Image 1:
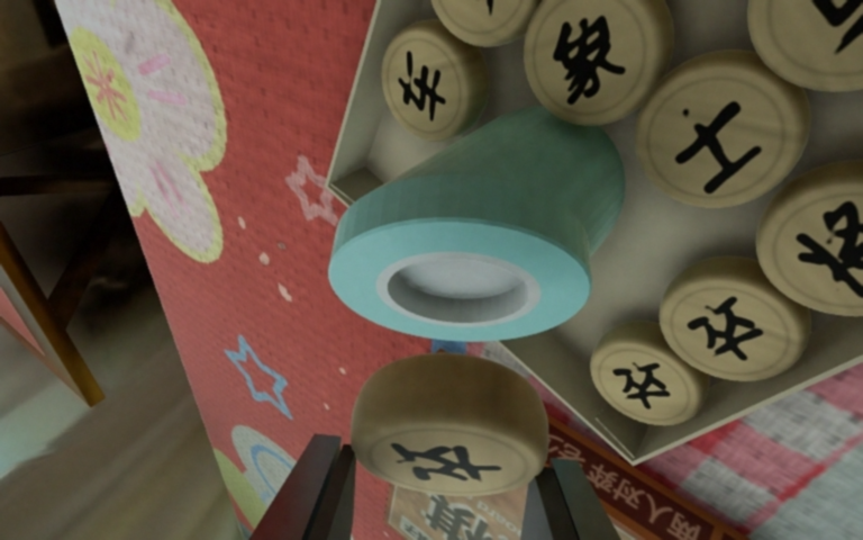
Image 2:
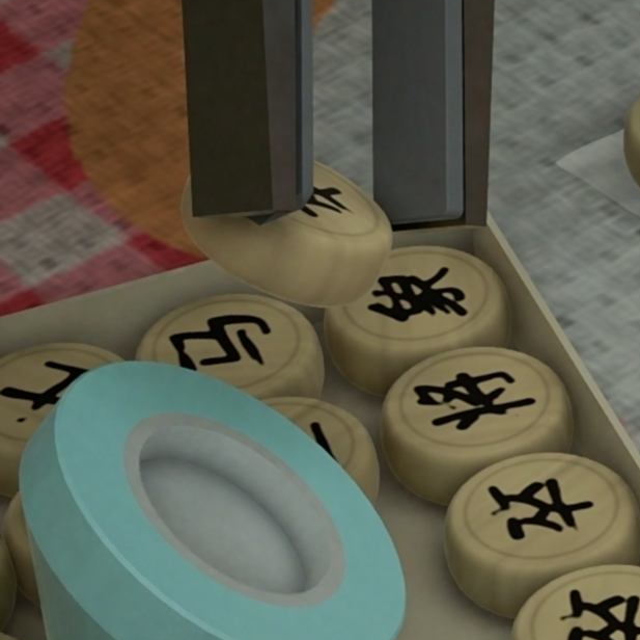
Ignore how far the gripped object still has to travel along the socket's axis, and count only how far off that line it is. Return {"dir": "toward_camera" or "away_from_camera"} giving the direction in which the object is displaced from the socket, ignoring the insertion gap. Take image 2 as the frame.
{"dir": "away_from_camera"}

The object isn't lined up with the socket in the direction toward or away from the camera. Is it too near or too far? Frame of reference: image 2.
Too far

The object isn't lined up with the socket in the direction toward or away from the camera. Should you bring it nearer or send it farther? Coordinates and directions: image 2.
Nearer

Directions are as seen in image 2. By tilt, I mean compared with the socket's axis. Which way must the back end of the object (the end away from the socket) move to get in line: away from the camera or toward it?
Toward it

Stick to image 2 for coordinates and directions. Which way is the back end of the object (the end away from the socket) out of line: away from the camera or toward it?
Away from the camera

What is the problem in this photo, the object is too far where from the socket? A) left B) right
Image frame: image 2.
A

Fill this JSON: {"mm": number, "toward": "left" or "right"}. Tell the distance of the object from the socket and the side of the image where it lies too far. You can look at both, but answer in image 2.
{"mm": 17.2, "toward": "left"}

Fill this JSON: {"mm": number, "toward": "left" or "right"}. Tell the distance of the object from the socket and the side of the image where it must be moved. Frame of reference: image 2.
{"mm": 17.2, "toward": "right"}

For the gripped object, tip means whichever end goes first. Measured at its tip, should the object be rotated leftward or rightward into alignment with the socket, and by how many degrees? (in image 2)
Leftward, 11°

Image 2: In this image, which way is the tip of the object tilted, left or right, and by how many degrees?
Right, 11 degrees
